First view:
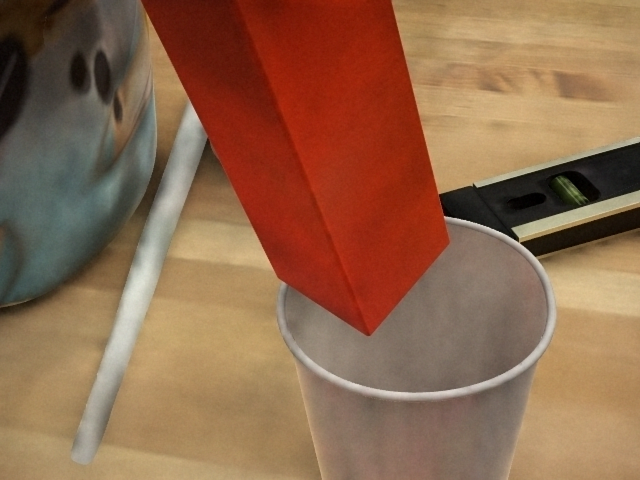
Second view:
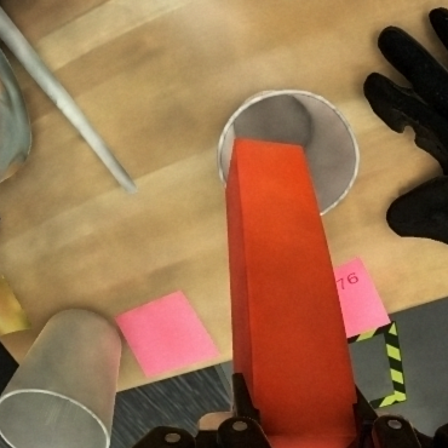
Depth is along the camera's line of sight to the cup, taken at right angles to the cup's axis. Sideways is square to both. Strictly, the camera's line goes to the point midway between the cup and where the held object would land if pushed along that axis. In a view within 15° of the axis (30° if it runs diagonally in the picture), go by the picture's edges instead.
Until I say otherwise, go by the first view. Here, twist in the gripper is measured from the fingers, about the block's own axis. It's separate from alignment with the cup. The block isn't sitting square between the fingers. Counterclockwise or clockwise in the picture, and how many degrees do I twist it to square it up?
Counterclockwise, 5°
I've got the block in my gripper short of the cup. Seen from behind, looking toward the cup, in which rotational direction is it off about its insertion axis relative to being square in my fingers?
Clockwise
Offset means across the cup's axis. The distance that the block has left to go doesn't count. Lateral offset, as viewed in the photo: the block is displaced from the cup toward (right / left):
Left
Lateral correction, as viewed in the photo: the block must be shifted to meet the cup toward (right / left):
Right
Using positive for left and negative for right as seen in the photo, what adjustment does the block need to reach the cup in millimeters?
-14.7 mm
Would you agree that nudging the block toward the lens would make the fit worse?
No
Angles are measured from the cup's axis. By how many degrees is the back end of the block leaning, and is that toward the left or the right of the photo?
10°, toward the left.
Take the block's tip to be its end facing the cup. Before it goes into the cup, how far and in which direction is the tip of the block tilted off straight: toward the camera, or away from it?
18° away from the camera
